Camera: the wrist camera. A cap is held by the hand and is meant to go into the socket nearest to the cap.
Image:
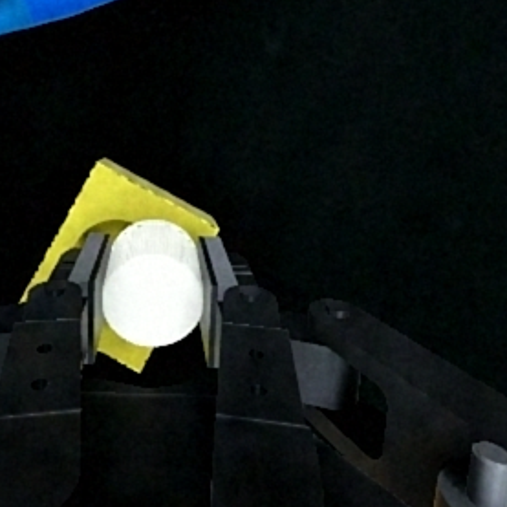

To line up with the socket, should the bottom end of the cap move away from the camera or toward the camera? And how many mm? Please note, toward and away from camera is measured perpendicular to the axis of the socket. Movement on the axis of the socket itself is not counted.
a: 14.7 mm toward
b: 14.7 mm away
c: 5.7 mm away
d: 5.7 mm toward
c
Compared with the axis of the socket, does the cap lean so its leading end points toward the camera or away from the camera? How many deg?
toward, 12.1°
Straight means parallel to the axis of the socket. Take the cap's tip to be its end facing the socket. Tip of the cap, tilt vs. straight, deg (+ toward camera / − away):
12.1°
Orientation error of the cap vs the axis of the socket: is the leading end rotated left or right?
left
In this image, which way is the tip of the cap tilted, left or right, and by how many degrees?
Left, 2.8 degrees
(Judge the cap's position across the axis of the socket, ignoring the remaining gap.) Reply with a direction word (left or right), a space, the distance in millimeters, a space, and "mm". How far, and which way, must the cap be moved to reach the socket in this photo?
left 12.3 mm
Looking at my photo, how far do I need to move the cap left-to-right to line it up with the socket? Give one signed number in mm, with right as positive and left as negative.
-12.3 mm
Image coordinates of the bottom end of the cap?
(154, 260)
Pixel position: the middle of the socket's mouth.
(115, 265)
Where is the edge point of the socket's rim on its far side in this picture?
(106, 309)
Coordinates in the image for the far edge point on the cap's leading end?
(144, 299)
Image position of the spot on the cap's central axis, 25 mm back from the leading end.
(152, 303)
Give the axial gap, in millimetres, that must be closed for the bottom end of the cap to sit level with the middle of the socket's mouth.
5.5 mm
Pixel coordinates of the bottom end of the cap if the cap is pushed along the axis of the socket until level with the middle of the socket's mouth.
(154, 256)
